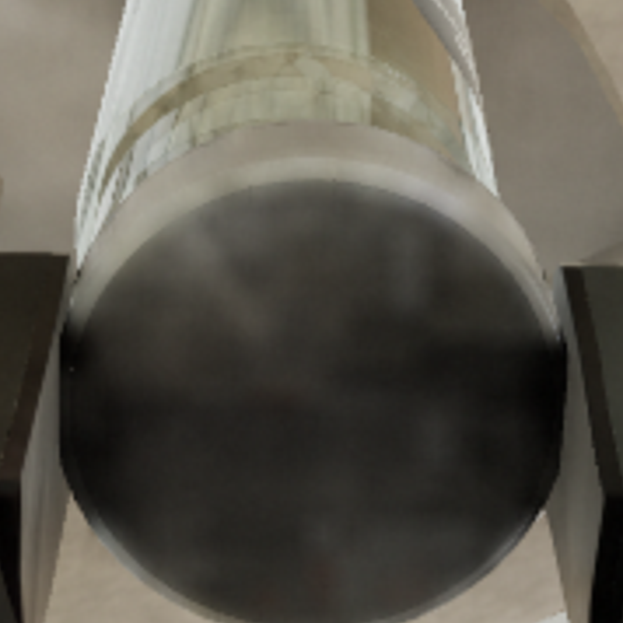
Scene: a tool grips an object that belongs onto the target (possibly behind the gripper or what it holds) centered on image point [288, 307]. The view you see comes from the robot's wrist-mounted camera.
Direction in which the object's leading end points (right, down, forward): [-0.03, -0.31, 0.95]
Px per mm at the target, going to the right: 10.5
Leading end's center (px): (311, 356)
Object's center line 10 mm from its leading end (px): (312, 399)
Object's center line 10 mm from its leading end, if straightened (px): (310, 412)
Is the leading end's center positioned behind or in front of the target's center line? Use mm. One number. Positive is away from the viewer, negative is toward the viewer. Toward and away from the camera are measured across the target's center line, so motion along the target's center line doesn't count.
-0.4
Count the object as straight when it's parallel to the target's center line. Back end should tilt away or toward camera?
away
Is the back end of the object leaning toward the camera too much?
Yes
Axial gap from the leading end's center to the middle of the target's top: 10.2 mm
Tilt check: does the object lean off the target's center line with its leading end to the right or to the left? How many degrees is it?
Left, 1°
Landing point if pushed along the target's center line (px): (311, 303)
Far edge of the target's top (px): (285, 482)
